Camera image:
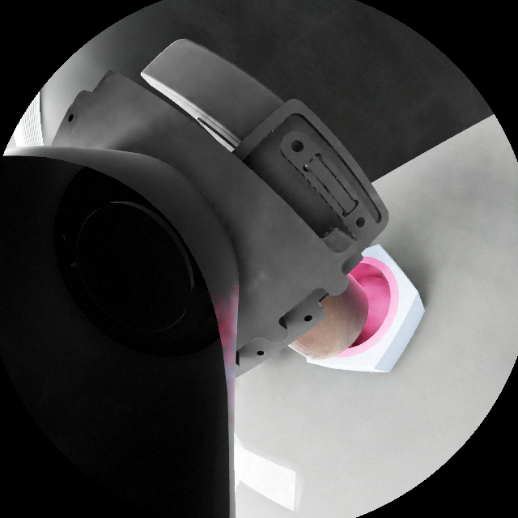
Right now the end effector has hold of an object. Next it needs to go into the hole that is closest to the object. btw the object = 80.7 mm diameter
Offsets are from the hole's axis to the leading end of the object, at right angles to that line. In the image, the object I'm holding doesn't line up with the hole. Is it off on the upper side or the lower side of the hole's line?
lower

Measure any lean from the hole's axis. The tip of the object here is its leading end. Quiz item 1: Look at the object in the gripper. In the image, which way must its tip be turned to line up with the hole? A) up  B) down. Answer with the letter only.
A

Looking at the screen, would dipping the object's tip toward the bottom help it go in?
No

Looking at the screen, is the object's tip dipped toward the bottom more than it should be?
Yes

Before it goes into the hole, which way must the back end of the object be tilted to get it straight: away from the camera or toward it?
The back end must be tilted 8° toward the camera.

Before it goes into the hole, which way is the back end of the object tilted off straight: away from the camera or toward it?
The back end is tilted 8° away from the camera.

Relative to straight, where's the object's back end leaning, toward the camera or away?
It's leaning away from the camera.
